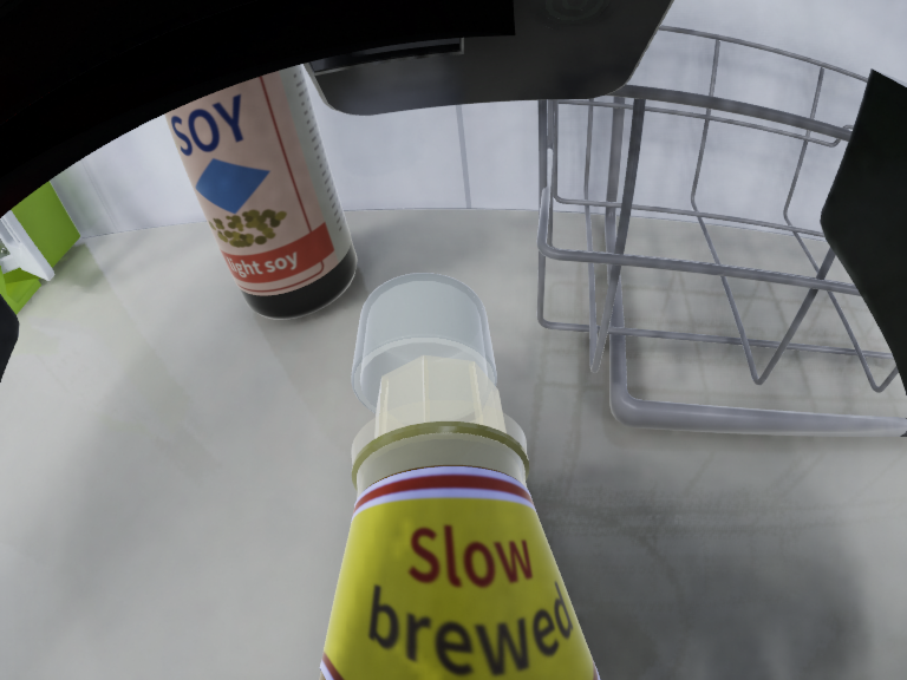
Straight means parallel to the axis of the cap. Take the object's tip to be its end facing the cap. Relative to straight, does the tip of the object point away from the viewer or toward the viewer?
away
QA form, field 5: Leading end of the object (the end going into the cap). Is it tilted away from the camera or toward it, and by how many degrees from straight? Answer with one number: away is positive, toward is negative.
5.7°
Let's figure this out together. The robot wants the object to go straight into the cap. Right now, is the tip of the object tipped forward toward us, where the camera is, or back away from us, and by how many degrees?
Back away from us, 5.7 degrees.
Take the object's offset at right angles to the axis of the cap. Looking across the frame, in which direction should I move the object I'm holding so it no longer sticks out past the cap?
To the left.
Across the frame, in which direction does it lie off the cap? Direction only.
right
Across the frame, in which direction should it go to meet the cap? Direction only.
left
